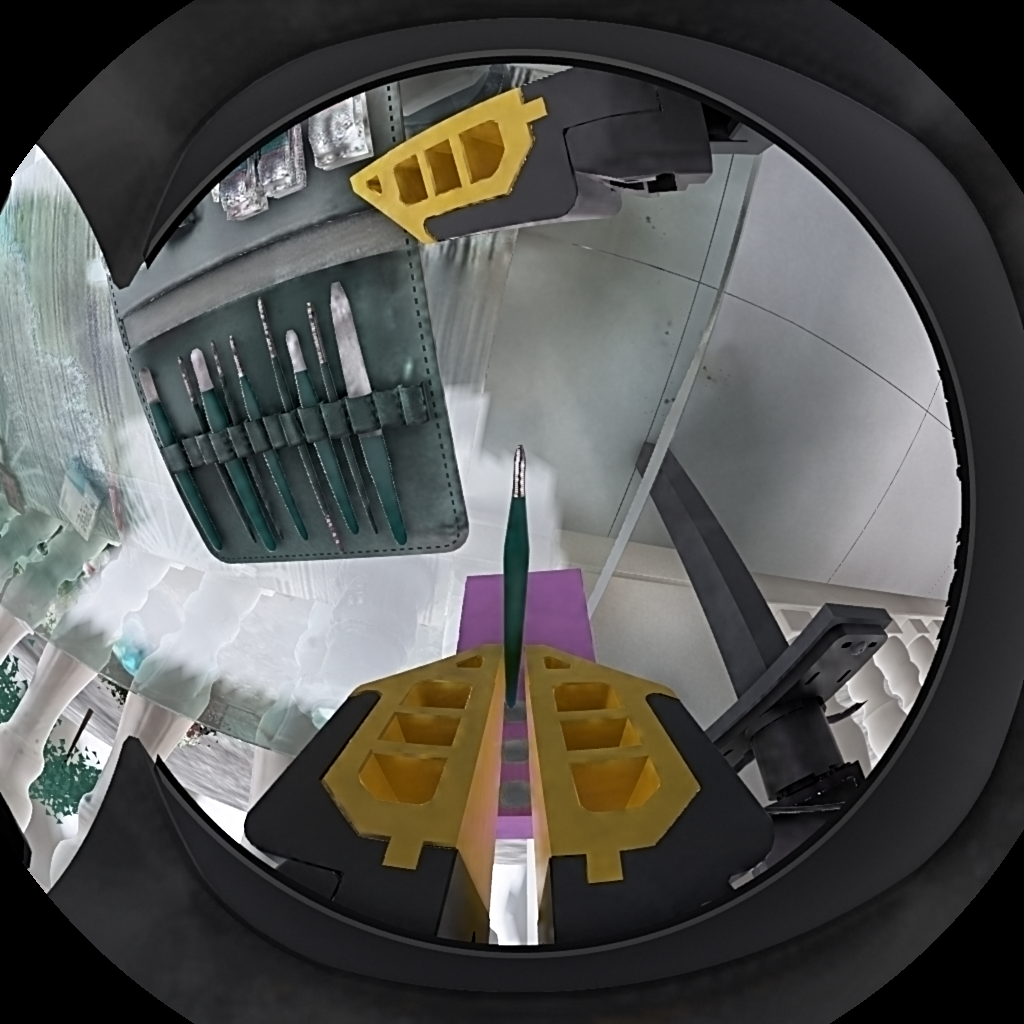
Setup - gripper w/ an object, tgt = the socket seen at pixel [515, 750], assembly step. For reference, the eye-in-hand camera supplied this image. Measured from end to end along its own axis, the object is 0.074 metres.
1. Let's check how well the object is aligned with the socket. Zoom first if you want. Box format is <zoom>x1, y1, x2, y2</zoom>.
<zoom>410, 610, 610, 810</zoom>
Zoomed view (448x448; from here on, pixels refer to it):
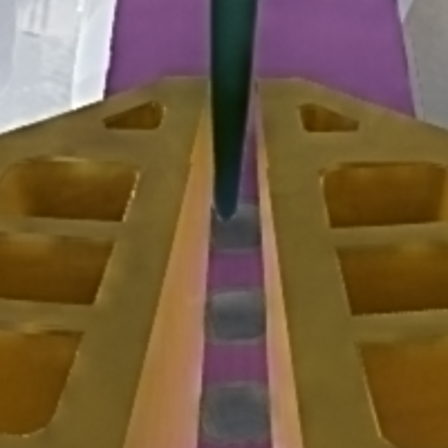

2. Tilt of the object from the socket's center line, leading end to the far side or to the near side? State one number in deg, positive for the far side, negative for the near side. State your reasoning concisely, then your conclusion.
If it were straight, the object would be seen about 30° from end-on
It's seen about 33° from end-on
Its back end leans 33 - 30 = 3° to the far side, so its leading end points to the near side
=> -3

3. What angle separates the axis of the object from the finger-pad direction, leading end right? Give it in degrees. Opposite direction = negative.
-3

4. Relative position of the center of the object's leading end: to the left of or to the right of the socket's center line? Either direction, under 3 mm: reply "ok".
ok

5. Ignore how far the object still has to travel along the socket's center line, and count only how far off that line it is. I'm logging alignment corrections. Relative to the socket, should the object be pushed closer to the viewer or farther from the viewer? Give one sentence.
It should be pushed closer to the viewer.

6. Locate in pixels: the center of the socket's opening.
(236, 315)

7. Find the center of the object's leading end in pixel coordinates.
(225, 217)

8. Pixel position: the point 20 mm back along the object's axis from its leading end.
(229, 117)

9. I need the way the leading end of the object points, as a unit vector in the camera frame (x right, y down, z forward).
[-0.03, 0.86, 0.50]

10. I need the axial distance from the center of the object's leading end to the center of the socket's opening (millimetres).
16.0 mm

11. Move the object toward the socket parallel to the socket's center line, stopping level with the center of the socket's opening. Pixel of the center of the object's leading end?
(237, 272)

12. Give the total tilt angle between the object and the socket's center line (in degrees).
8 deg
